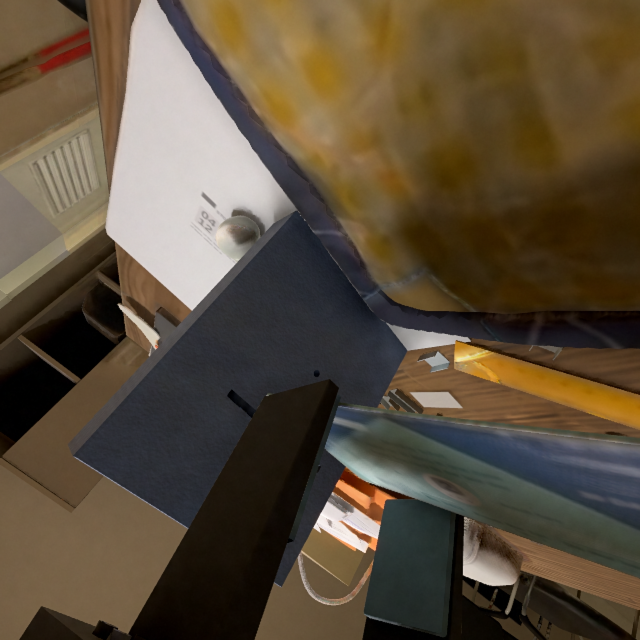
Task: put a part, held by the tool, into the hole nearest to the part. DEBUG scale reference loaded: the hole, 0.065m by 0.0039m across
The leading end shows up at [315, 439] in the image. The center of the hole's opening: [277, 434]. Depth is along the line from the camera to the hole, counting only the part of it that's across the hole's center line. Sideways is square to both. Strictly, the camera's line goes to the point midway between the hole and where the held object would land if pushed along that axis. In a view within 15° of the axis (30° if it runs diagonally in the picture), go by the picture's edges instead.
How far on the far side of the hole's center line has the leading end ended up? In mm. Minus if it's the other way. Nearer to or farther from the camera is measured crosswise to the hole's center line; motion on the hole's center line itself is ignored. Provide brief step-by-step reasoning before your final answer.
Leading end at [315, 439], hole at [277, 434]
Gap along the axis ≈ 33.4 mm
Pushed straight in, it lands at [274, 428]
Its miss has a component of 4.3 px to the near side
Scale that way ≈ 1.78 px/mm
Offset = 4.3 / 1.78 = 2.4 mm
Answer: -2.4
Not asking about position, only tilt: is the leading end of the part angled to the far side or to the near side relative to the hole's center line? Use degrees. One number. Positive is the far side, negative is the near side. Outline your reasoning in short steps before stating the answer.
If it were straight, the part would be seen about 37° from end-on
It's seen about 36° from end-on
Its rear end leans 37 - 36 = 1° to the near side, so its leading end points to the far side
Answer: +1
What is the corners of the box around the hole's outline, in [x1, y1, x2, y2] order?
[227, 392, 320, 470]
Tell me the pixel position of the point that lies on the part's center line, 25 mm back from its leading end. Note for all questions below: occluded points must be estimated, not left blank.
[356, 450]
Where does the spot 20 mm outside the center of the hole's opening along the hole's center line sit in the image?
[300, 441]
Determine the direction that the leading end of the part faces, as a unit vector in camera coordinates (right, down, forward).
[-0.58, 0.09, 0.81]
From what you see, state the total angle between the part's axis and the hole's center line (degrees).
1
